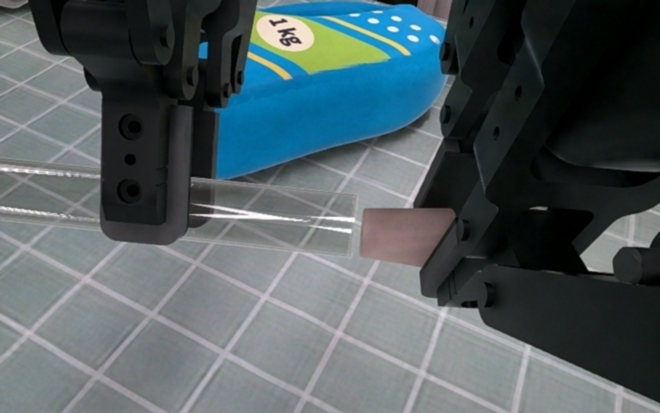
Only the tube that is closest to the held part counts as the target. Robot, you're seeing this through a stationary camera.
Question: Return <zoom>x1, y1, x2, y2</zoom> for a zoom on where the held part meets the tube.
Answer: <zoom>310, 160, 460, 310</zoom>
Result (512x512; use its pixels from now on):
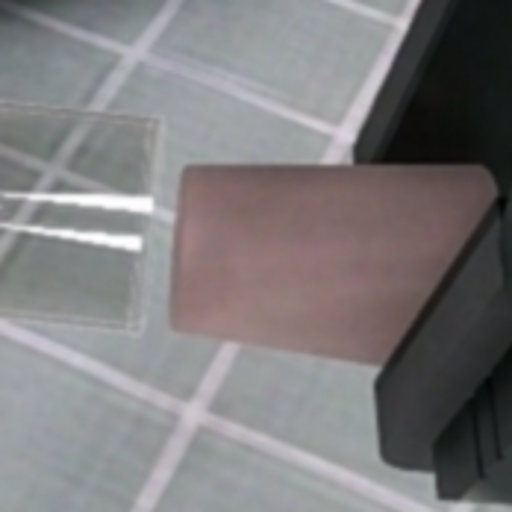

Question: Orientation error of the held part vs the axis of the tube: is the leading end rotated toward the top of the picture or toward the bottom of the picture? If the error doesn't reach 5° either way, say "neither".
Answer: neither

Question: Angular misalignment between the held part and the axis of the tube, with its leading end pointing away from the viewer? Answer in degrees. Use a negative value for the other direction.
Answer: 0

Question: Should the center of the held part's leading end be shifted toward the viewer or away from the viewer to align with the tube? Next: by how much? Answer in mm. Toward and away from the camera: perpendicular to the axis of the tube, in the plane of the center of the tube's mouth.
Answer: Unclear from this view: probably between 18.0 mm toward and 12.0 mm away. A closer look or another angle would help.

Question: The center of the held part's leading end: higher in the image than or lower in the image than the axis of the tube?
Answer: lower

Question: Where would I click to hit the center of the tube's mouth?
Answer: (153, 226)

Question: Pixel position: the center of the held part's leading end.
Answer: (175, 247)

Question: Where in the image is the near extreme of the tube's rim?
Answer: (156, 225)

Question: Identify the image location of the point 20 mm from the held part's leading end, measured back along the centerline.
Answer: (394, 266)

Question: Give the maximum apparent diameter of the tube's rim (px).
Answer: 194 px

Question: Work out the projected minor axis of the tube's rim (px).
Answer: 7 px

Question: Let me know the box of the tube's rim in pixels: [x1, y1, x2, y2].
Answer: [142, 129, 163, 322]

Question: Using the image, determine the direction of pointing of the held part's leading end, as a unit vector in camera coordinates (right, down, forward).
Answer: [-1.00, -0.08, 0.03]

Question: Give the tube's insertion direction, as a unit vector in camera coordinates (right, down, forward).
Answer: [-0.99, -0.10, 0.02]

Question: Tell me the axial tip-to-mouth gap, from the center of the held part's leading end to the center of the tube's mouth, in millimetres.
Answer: 2.5 mm

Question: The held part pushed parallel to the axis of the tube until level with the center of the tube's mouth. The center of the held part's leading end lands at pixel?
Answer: (148, 244)
